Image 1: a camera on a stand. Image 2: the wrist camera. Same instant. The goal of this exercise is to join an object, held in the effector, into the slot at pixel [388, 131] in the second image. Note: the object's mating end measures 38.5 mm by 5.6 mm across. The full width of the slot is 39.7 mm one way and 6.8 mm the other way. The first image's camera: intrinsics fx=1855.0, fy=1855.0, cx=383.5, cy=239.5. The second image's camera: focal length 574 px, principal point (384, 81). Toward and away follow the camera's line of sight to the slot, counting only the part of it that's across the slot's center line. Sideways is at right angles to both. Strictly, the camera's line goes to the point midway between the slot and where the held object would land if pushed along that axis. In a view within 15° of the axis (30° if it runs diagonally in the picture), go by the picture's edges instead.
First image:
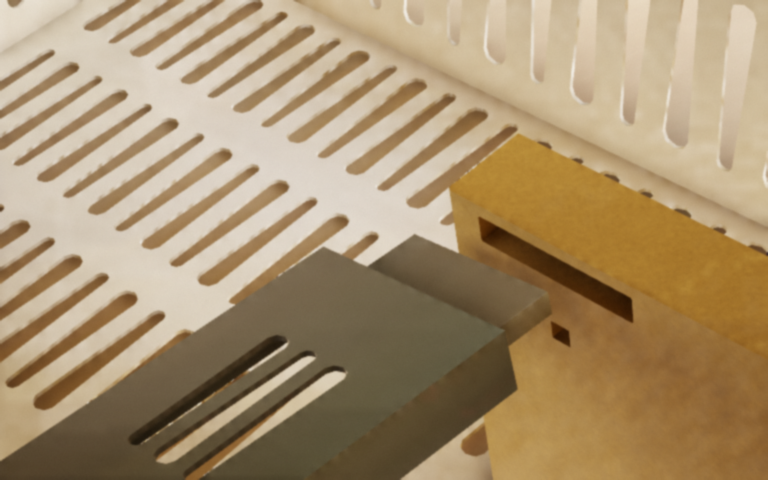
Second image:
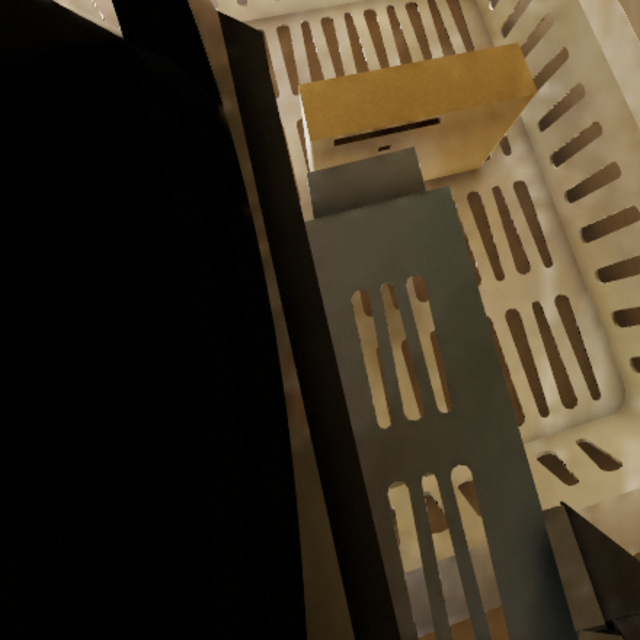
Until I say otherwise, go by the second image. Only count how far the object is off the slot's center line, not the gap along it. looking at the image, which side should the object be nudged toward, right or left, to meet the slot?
right
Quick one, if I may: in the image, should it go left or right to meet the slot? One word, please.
right
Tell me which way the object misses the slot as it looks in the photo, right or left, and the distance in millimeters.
Left, 12.0 millimeters
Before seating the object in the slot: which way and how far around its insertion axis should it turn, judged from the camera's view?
clockwise 9°
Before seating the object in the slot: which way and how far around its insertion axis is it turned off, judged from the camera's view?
counterclockwise 9°
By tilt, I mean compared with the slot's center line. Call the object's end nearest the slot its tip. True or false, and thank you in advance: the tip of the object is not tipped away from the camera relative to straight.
False
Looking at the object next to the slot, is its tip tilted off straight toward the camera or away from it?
Its tip is tilted off away from the camera.
